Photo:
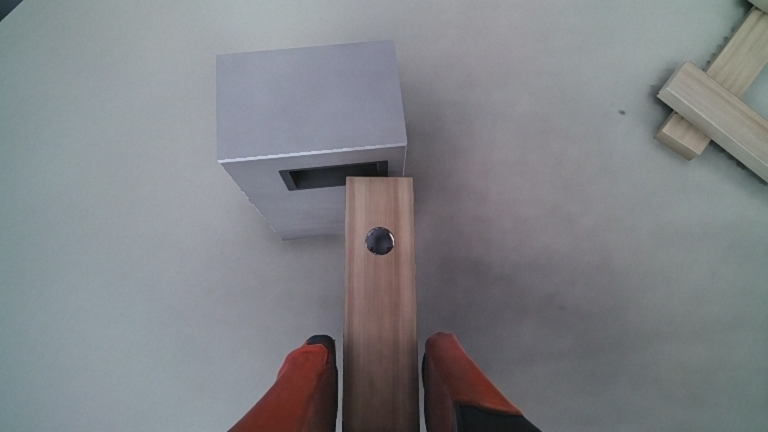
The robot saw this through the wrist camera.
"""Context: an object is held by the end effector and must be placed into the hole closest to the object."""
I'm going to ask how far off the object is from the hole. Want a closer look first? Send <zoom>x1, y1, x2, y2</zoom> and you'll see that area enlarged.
<zoom>250, 100, 560, 410</zoom>
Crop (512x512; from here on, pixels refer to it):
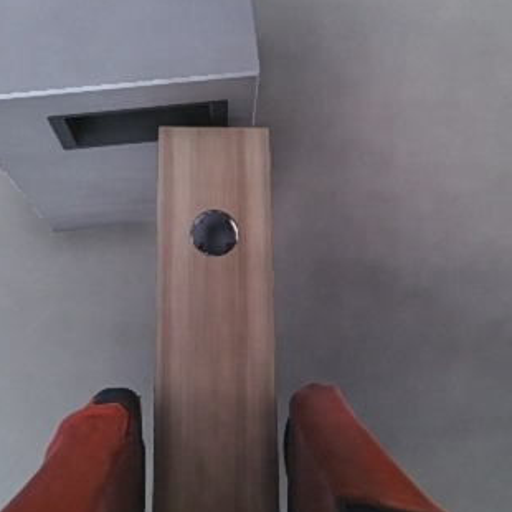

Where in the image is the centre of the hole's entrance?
(141, 126)

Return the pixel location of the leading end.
(213, 134)

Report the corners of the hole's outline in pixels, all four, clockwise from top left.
(63, 118), (212, 104), (212, 133), (77, 146)

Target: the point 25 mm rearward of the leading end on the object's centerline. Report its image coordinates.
(214, 281)

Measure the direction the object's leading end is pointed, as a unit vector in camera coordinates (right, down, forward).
[-0.01, -0.95, 0.30]

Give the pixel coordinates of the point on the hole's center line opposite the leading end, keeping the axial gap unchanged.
(143, 142)

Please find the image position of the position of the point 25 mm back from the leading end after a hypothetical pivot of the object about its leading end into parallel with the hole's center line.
(229, 281)

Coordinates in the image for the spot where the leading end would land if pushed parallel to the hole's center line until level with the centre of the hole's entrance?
(211, 118)

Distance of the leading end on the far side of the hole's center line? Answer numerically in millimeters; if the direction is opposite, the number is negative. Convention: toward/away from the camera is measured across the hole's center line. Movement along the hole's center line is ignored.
-0.7

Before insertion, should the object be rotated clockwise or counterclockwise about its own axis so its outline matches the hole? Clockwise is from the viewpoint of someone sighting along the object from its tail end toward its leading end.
counterclockwise

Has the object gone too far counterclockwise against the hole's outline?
No

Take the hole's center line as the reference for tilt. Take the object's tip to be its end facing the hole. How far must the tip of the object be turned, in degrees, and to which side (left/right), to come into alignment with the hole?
5 degrees, left

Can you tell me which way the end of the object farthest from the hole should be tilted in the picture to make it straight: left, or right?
Right
